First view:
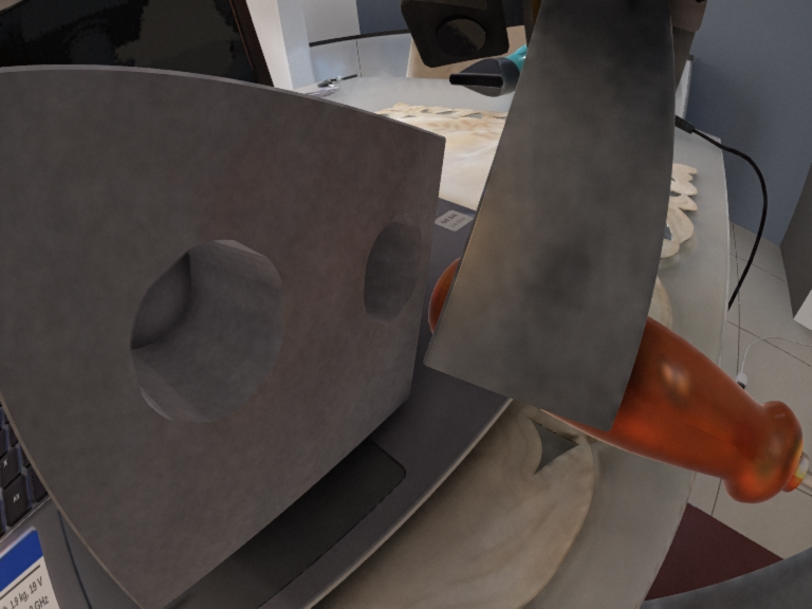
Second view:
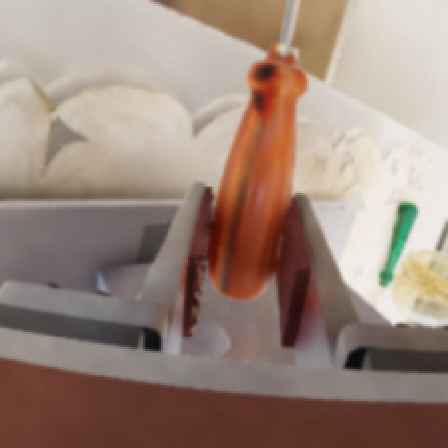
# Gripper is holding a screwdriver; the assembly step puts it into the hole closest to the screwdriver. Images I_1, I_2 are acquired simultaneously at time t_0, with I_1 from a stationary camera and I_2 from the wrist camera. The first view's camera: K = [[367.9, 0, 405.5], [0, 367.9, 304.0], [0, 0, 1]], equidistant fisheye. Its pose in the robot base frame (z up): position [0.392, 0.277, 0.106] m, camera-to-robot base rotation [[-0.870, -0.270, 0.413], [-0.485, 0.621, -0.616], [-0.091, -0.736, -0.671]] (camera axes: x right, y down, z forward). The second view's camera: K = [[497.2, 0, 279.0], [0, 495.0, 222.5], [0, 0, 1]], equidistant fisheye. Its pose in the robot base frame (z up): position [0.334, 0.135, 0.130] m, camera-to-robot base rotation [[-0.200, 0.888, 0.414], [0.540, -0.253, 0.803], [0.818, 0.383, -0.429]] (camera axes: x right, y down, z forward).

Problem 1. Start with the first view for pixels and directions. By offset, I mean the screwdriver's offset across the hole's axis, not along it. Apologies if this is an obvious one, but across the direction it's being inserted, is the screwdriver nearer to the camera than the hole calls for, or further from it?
nearer

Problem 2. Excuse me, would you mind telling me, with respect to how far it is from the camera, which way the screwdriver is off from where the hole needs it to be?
Too near the camera

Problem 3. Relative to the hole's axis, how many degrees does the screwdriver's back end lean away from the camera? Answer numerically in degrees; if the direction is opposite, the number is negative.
-2

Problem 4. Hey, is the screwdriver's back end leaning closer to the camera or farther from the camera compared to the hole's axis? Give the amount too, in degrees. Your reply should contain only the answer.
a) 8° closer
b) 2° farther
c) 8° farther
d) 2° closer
d

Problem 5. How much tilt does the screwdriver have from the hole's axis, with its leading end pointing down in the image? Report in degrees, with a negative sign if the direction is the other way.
-9

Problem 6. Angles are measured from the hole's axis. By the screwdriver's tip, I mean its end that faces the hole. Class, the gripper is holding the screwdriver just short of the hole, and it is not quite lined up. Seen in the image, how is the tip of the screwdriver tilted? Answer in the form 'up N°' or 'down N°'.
up 9°
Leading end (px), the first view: (442, 289)
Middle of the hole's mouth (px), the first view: (396, 269)
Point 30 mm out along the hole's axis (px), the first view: (536, 308)
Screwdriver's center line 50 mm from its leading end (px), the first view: (715, 427)
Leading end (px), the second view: (235, 295)
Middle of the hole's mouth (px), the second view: (189, 337)
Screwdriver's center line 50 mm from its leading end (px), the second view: (269, 120)
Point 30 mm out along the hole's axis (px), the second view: (201, 250)
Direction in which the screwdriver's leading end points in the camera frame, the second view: [-0.20, 0.95, 0.26]
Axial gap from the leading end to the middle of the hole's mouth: 15.3 mm
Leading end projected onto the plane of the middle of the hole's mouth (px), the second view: (227, 336)
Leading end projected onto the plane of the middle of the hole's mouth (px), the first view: (366, 268)
